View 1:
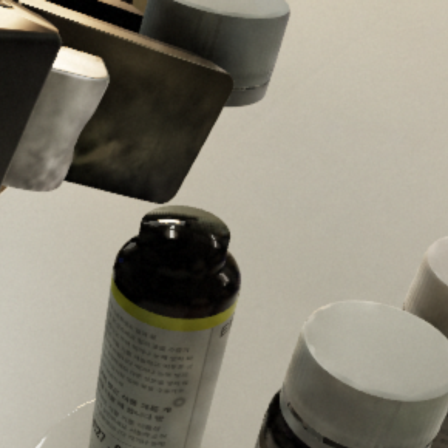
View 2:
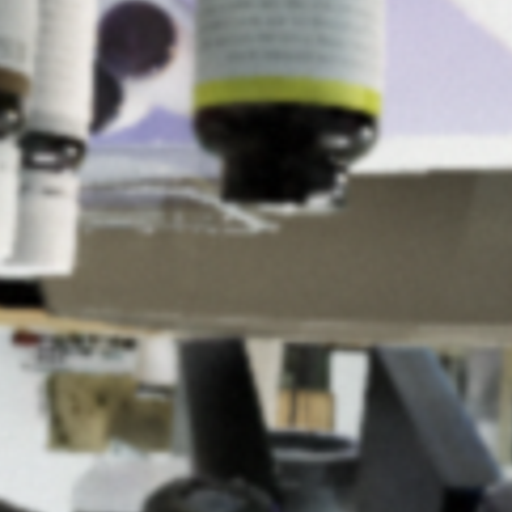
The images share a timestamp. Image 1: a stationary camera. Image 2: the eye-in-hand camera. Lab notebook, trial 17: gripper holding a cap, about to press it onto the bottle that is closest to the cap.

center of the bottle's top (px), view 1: (185, 229)
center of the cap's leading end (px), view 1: (197, 79)
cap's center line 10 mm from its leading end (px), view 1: (214, 17)
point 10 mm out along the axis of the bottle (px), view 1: (194, 181)
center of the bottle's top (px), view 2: (283, 206)
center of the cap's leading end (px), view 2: (287, 441)
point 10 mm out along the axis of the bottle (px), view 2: (280, 287)
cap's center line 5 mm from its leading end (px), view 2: (284, 482)
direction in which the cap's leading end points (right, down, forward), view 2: [0.05, -1.00, 0.00]
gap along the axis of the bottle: 28.7 mm
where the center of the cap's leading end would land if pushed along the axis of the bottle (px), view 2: (297, 205)
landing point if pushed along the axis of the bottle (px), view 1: (171, 227)

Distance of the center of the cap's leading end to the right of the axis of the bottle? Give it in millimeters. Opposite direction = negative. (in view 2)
1.7

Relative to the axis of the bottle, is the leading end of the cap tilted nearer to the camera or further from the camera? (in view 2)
nearer

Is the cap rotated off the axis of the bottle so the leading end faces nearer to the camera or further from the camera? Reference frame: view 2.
nearer

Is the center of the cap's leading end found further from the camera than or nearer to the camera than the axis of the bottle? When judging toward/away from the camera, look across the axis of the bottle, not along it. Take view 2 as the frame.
nearer
